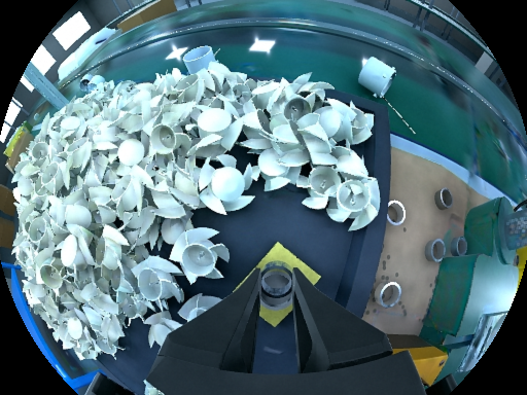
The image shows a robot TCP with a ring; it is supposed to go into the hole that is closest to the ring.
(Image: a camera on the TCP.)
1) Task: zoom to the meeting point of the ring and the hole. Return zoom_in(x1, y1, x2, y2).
zoom_in(200, 210, 310, 320)
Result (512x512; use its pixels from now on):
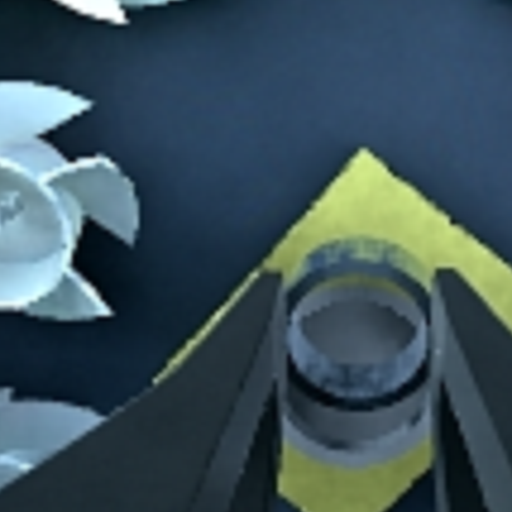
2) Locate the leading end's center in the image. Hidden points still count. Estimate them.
(359, 309)
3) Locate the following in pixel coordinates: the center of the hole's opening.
(354, 377)
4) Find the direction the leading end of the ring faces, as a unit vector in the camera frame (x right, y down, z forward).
[0.10, 0.05, 0.99]
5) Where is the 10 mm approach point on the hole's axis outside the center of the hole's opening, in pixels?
(352, 390)
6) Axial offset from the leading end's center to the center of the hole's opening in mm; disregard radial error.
Can't tell exactly when looking along the axis: about 0 to 10 mm. A look from the side would settle it.
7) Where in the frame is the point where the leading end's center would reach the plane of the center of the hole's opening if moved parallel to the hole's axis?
(360, 305)
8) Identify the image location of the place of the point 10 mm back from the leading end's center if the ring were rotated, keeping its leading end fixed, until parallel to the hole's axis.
(358, 317)
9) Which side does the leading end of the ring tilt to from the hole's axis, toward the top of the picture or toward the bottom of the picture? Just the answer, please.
up
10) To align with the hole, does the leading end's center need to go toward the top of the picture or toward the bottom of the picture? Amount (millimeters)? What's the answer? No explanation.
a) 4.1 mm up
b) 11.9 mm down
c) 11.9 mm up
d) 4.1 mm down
b
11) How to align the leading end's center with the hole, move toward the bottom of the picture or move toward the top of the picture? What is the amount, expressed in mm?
down, 11.9 mm
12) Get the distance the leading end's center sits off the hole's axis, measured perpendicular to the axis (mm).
11.9 mm
